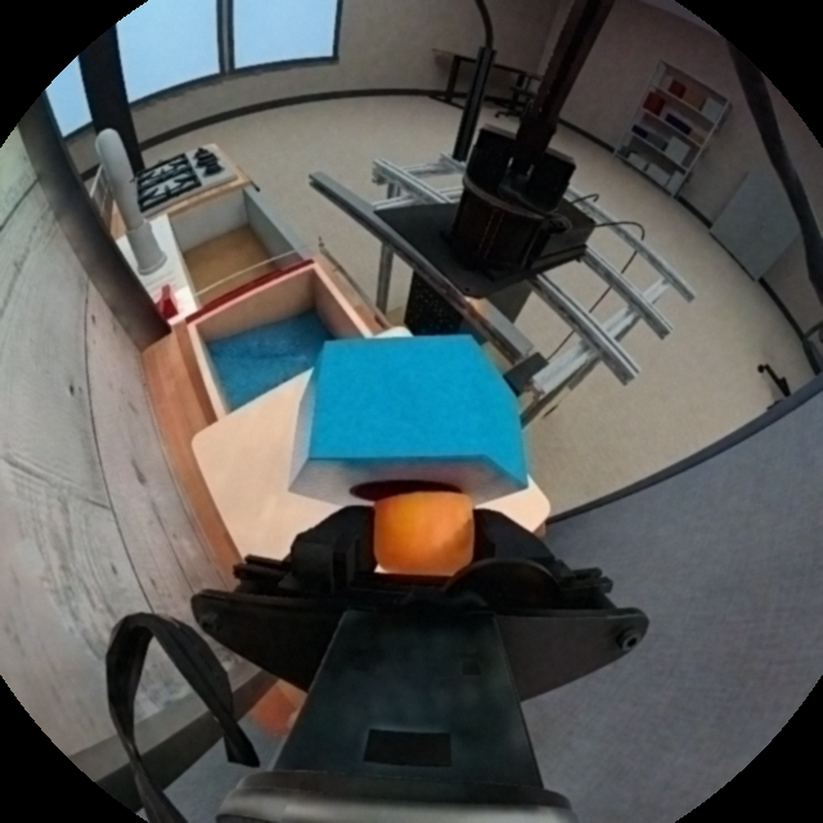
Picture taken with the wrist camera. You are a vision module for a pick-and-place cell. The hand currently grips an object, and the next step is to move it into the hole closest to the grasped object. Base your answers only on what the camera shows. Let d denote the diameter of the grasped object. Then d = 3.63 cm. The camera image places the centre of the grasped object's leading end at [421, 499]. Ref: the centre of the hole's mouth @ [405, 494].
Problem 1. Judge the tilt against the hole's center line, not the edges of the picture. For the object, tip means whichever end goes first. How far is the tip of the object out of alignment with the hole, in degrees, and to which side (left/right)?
3 degrees, left

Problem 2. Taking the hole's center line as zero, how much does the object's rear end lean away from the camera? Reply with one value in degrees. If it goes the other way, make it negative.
1

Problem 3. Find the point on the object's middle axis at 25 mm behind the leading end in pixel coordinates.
[426, 566]

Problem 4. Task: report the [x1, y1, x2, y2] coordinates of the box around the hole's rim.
[354, 481, 456, 503]

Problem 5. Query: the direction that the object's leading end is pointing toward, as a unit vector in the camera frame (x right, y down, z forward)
[-0.06, -0.89, 0.44]

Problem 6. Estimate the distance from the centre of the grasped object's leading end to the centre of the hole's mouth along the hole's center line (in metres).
0.0015 m

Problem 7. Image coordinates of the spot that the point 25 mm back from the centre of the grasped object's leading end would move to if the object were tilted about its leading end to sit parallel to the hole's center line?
[422, 567]

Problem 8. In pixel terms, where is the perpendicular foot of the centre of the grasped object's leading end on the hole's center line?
[405, 498]

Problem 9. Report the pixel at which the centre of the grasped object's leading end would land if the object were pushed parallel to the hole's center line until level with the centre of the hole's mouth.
[421, 495]
